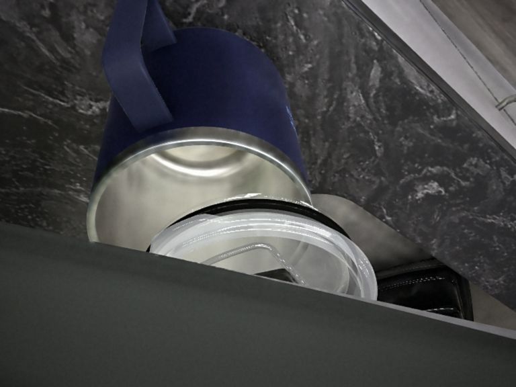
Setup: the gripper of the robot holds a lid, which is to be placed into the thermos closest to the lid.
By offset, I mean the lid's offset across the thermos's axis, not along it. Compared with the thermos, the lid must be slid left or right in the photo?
Left

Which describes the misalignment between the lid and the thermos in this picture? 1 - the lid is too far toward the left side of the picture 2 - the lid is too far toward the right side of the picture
2

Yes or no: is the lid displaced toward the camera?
No

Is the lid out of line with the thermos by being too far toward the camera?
No

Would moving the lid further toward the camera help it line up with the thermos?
Yes
